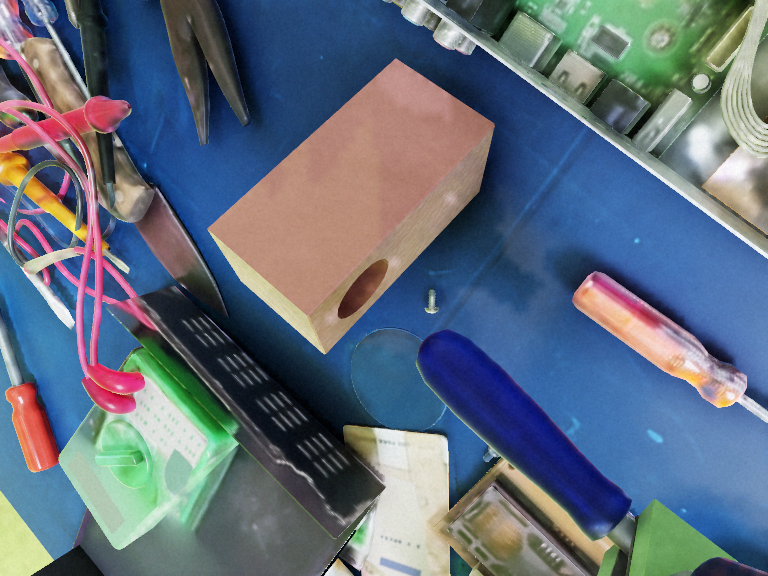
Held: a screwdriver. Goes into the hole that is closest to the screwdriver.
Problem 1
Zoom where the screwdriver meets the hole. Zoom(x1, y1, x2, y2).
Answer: zoom(280, 180, 620, 520)
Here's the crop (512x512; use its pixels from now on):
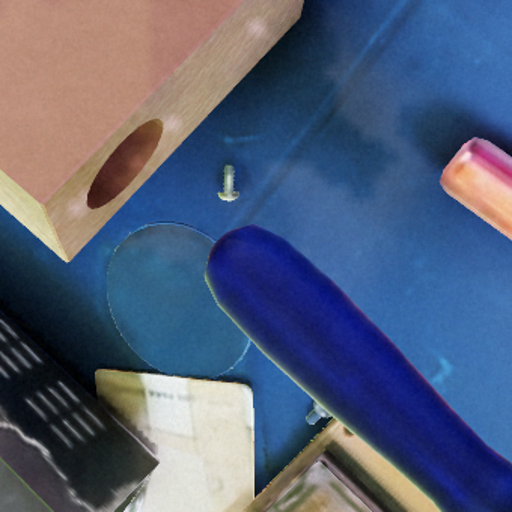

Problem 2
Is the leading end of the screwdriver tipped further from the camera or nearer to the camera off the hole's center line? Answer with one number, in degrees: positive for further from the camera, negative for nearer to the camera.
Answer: 7

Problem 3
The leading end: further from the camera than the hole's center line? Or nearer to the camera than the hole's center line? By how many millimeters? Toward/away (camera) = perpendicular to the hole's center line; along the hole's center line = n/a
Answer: 0.1 mm nearer

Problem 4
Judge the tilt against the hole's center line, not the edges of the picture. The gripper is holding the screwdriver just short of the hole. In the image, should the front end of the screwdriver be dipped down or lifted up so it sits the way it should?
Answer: down

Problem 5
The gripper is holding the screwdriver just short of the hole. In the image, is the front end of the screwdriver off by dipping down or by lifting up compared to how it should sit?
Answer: up

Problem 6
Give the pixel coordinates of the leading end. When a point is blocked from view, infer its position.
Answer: (222, 243)

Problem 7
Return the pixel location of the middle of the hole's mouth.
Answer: (125, 164)

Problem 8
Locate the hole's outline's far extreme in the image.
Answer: (138, 174)

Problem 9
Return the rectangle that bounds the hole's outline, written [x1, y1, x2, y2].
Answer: [86, 118, 163, 209]

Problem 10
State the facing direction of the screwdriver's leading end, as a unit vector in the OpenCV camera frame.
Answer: [-0.66, -0.64, 0.39]

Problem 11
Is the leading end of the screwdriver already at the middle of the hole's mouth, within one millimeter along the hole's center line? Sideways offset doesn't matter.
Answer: No

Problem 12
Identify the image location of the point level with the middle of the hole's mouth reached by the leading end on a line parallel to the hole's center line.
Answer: (125, 164)

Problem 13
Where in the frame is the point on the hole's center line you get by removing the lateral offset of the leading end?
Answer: (222, 243)
